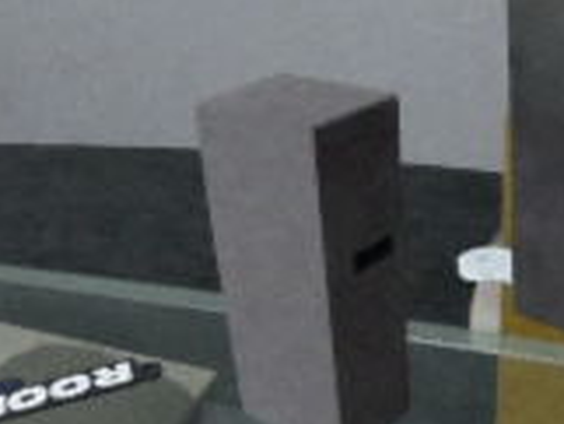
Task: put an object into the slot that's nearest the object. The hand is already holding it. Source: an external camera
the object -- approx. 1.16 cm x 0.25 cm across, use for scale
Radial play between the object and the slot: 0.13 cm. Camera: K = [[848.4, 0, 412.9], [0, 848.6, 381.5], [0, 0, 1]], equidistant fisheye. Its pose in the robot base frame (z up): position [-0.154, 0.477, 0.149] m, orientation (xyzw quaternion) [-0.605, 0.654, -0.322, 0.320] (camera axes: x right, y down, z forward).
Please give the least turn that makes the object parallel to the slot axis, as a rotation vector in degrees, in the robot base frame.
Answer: [6, -6, 0]
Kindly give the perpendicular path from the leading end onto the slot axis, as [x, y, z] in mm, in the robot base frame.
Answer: [-0.1, 0.1, -6.3]
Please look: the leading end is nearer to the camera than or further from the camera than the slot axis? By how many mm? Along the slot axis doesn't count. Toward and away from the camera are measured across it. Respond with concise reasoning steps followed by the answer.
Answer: Leading end at x=463, y=259, slot at x=374, y=253
Gap along the axis ≈ 26.2 mm
Pushed straight in, it lands at x=373, y=230
Its miss has a component of 8.5 px nearer to the camera
Scale that way ≈ 2.51 px/mm
Offset = 8.5 / 2.51 = 3.4 mm
Answer: Nearer, 3.4 mm
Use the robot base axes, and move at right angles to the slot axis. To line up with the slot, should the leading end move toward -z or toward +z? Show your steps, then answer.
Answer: Move toward the bottom of the picture ≈ 5.3 mm, along [-0.41, 0.37, -0.83]
Move further from the camera ≈ 3.4 mm, along [0.62, -0.55, -0.56]
z: 5.3 × -0.83 + 3.4 × -0.56 = -6.3 mm
Answer: -z
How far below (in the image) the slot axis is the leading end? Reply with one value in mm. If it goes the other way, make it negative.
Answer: -5.3
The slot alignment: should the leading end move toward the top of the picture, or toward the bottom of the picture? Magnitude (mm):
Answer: Down, 5.3 mm
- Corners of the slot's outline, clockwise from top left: x=353, y=255, x=392, y=233, x=393, y=252, x=355, y=275
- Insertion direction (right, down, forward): [-0.79, -0.34, 0.51]
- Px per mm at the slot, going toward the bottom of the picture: 4.2
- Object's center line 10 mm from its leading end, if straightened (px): x=501, y=272
